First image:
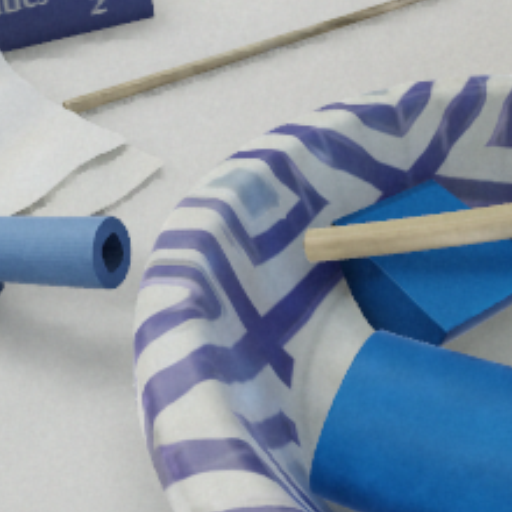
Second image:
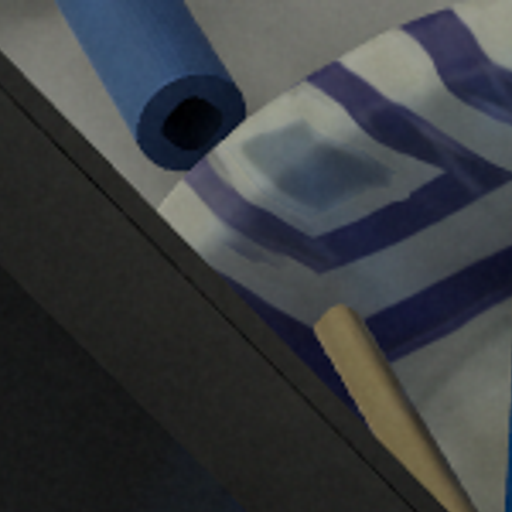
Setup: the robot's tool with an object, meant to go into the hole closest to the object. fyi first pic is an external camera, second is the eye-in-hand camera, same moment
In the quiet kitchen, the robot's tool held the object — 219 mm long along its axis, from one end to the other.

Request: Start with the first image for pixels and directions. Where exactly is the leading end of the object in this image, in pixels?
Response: [308, 246]
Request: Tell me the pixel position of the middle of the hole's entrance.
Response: [112, 252]
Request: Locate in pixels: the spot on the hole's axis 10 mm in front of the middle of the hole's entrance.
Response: [156, 253]
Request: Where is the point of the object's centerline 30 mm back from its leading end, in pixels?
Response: [474, 226]
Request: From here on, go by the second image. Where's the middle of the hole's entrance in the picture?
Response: [192, 124]
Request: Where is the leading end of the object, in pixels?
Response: [336, 322]
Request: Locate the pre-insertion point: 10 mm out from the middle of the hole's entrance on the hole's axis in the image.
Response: [223, 174]
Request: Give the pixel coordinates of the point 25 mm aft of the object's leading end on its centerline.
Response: [422, 467]
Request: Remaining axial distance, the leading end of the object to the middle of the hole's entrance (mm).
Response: 39.6 mm
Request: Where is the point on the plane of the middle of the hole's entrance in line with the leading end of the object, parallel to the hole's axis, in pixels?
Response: [207, 111]
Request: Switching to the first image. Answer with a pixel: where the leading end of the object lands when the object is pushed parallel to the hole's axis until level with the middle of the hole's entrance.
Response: [118, 247]
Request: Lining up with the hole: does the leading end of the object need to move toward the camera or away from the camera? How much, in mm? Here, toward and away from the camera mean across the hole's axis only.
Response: Toward, 2.2 mm
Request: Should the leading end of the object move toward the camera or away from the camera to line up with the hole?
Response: Toward
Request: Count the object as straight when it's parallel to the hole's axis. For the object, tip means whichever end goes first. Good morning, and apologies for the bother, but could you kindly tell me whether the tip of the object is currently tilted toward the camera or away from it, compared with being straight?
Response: Away
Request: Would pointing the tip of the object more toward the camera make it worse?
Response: No
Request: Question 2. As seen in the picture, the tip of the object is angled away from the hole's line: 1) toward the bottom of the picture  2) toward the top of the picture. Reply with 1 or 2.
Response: 1
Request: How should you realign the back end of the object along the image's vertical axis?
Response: Tilt it down
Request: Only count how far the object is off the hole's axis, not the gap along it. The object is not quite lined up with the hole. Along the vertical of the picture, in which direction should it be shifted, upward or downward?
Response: Downward
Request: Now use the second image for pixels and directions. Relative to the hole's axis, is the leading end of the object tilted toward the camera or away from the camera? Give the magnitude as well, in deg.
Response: Away, 4 degrees
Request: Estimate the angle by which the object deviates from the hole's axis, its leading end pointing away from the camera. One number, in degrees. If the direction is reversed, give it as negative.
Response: +4
